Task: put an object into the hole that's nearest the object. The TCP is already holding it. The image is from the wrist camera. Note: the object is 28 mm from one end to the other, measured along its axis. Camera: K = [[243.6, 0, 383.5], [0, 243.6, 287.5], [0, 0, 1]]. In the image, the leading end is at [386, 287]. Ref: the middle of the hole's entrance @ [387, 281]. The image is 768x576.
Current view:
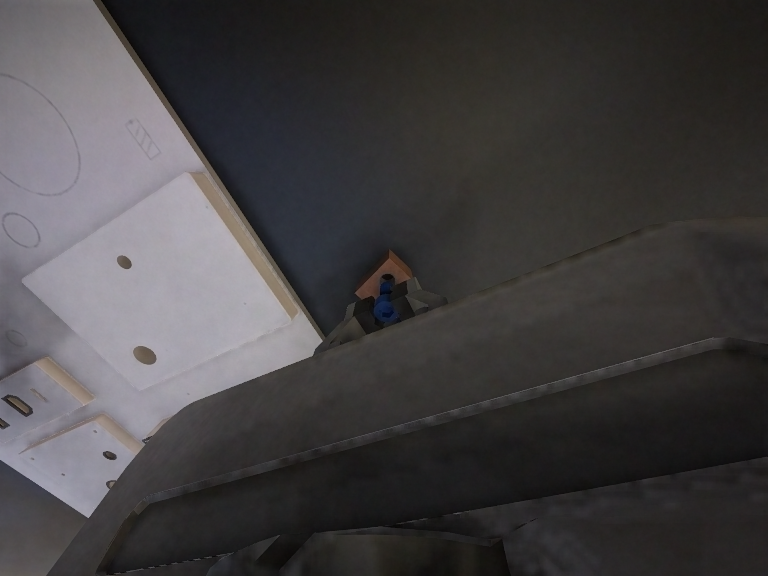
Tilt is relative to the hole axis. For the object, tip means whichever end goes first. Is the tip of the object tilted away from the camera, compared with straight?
No
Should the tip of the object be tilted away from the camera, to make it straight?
Yes
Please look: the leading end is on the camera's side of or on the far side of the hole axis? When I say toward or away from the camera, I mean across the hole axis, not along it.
far side
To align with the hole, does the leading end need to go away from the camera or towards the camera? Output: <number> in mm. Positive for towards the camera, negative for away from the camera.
3.3
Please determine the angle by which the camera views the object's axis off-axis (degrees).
27°
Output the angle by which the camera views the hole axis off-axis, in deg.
20°
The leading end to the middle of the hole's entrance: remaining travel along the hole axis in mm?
1.7 mm
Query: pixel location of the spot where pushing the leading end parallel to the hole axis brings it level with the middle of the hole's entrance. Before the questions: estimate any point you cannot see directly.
[386, 286]
